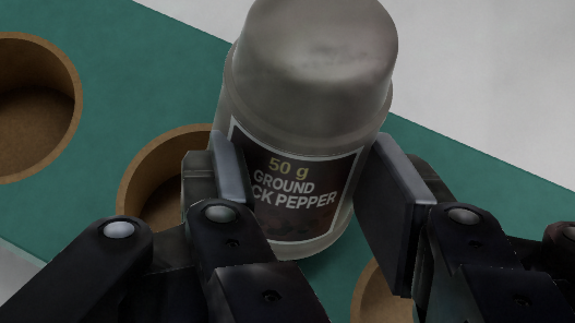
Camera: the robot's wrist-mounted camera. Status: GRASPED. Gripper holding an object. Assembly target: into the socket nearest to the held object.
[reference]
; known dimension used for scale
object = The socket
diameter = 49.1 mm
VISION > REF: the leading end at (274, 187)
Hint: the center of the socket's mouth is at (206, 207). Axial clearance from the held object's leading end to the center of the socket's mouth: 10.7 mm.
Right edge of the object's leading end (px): (353, 203)
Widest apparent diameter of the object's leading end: 159 px
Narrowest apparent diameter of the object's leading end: 134 px
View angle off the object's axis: 30°
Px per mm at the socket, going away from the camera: 3.3
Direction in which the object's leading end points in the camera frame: [-0.03, 0.60, 0.80]
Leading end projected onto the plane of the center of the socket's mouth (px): (271, 198)
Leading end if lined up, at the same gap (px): (206, 197)

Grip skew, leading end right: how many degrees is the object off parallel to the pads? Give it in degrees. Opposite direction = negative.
0

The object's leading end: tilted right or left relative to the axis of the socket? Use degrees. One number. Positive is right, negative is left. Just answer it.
-1

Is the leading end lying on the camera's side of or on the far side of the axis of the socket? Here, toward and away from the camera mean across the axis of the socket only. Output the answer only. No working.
Far side

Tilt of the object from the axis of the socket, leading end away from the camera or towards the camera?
Towards
